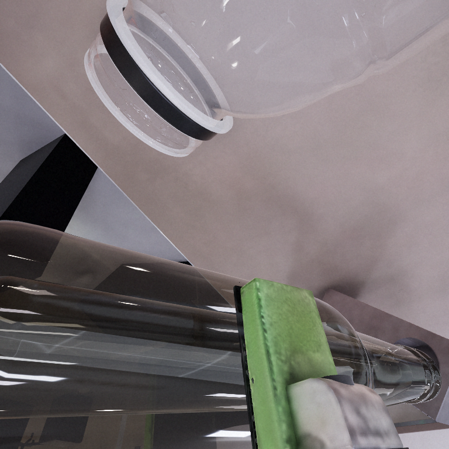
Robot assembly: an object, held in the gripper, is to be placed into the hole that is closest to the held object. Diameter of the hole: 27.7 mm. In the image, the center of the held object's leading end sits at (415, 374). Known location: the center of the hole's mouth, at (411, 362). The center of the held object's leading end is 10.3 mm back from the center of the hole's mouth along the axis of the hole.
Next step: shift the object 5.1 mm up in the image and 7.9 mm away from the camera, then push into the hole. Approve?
No. Tilt the object's tail end 8° up in the image and 2° away from the camera, pivoting on its leading end. Then make that move, and guide it straight in.
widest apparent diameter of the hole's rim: 56 px
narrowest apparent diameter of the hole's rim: 47 px
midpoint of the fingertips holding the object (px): (220, 320)
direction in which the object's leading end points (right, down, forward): [0.81, 0.30, 0.50]
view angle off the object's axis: 24°
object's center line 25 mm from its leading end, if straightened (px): (389, 363)
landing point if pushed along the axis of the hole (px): (424, 377)
